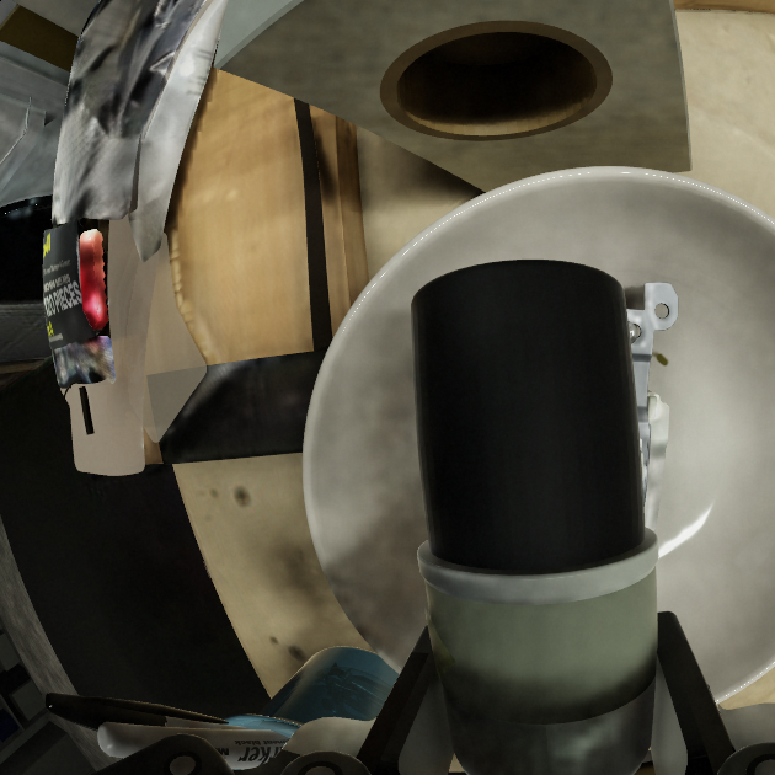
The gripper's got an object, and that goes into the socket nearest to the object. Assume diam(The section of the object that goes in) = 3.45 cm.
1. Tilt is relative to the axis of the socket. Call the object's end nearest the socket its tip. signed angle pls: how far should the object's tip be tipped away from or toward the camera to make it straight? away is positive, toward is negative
-10°

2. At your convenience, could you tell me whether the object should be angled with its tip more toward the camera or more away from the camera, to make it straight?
Toward

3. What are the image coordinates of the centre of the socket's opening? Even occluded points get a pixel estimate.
(497, 92)

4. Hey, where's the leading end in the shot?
(516, 293)

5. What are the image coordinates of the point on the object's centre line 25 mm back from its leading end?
(529, 450)

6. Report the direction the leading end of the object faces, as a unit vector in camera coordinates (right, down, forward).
[-0.08, -1.00, 0.04]
